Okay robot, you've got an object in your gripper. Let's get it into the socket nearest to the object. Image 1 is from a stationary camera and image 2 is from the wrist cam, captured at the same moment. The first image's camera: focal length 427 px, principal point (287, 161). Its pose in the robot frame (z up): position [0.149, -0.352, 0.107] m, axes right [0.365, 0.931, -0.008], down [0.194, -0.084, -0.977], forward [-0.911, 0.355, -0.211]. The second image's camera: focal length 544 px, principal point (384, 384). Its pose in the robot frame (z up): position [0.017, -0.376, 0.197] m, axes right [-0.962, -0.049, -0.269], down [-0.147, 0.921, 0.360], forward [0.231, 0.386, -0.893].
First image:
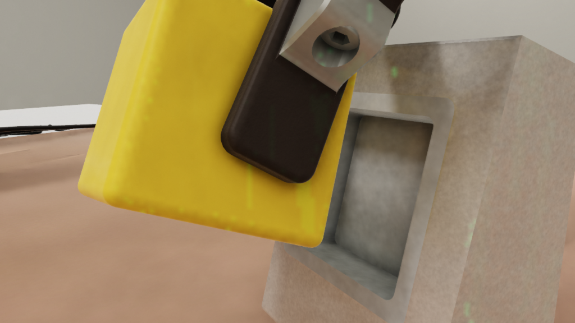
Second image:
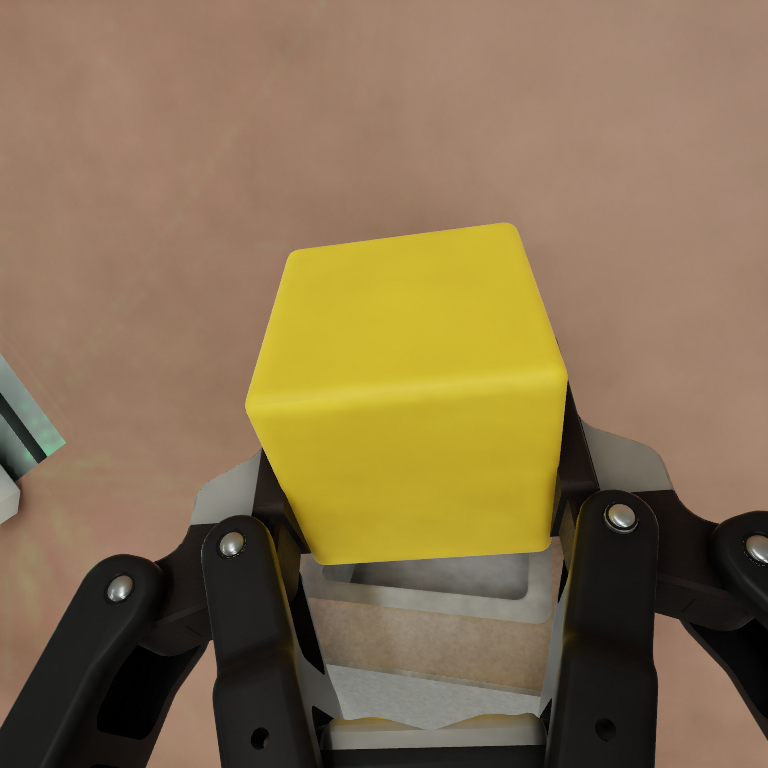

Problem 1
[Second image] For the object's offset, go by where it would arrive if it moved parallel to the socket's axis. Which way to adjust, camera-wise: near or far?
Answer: Far.
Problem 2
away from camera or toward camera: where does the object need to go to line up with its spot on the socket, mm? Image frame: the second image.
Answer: away from camera, 8.8 mm
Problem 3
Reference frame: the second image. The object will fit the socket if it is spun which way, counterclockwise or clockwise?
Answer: clockwise
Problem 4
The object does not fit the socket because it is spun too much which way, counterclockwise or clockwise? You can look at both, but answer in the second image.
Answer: counterclockwise
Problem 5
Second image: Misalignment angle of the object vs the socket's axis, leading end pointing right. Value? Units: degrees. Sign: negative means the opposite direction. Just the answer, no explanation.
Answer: -0.8
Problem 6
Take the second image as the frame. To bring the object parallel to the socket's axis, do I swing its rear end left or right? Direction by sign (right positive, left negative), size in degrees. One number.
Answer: -0.8
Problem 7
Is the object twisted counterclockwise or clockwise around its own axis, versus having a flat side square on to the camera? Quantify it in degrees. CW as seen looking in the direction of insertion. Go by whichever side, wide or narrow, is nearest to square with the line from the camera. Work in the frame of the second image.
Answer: 4.9 degrees clockwise
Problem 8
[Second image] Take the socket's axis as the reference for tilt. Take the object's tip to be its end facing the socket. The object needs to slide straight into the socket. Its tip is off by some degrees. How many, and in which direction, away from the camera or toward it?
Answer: 8.4 degrees, away from the camera.
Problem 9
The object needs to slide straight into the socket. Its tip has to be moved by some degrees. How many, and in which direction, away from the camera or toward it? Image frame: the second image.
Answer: 8.4 degrees, toward the camera.
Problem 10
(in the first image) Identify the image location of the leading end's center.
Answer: (291, 152)
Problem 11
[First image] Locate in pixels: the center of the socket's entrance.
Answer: (351, 189)
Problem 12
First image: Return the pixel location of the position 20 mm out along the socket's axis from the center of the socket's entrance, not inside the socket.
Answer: (300, 183)
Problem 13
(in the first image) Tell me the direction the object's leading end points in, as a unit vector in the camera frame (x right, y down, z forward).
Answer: [0.83, 0.27, 0.50]
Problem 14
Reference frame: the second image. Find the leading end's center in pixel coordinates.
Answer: (426, 469)
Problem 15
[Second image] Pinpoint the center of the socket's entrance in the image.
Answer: (434, 509)
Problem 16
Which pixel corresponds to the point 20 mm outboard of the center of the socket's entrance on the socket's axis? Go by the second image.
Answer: (424, 456)
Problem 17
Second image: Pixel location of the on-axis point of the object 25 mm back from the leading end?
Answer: (414, 396)
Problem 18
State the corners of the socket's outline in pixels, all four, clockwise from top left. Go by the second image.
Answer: (370, 445), (532, 449), (527, 601), (318, 579)
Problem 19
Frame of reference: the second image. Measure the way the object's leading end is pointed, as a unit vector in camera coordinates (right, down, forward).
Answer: [0.15, 0.73, 0.67]
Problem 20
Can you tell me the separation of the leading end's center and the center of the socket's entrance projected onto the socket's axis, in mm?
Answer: 23.7
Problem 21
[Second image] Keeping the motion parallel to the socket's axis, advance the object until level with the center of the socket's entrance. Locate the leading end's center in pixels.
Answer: (437, 533)
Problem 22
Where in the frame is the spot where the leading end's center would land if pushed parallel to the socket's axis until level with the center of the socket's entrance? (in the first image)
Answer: (352, 162)
